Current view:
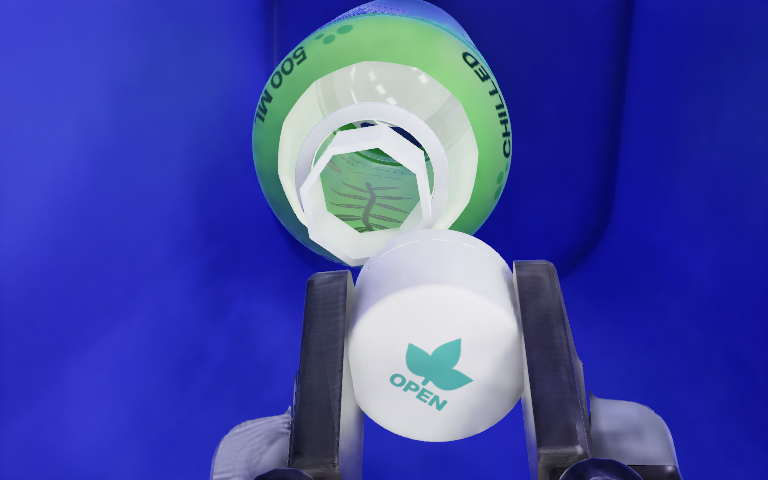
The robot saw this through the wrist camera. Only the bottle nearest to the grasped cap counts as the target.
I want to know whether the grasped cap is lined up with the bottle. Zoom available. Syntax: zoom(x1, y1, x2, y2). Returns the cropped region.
zoom(210, 30, 660, 480)
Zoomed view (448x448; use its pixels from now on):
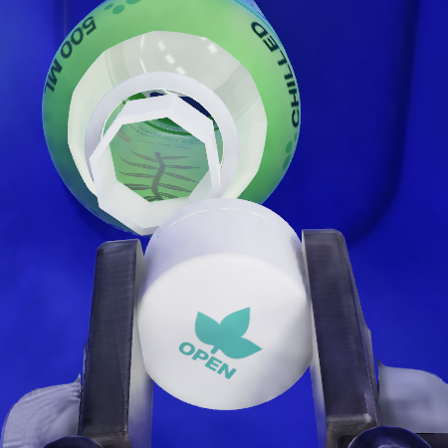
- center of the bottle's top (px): (154, 173)
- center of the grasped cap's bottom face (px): (224, 272)
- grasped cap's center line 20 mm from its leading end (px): (224, 334)
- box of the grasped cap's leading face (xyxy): [143, 197, 307, 341]
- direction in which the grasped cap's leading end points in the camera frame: [0.06, -0.43, 0.90]
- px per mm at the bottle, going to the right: 5.4
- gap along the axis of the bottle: 8.7 mm
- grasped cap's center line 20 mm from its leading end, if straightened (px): (225, 320)
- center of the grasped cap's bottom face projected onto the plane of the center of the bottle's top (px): (223, 255)

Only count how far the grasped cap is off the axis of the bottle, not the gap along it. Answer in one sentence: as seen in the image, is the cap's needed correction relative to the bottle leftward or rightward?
Its needed correction is leftward.

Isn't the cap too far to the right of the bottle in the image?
Yes

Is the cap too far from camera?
Yes

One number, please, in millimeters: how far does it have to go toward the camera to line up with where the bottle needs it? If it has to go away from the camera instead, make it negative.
+14.7 mm

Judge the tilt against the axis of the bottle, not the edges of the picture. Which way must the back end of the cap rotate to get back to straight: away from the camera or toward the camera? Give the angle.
Toward the camera, 8°

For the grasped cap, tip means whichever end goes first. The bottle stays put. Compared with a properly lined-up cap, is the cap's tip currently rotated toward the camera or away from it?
The tip is rotated 8° toward the camera.
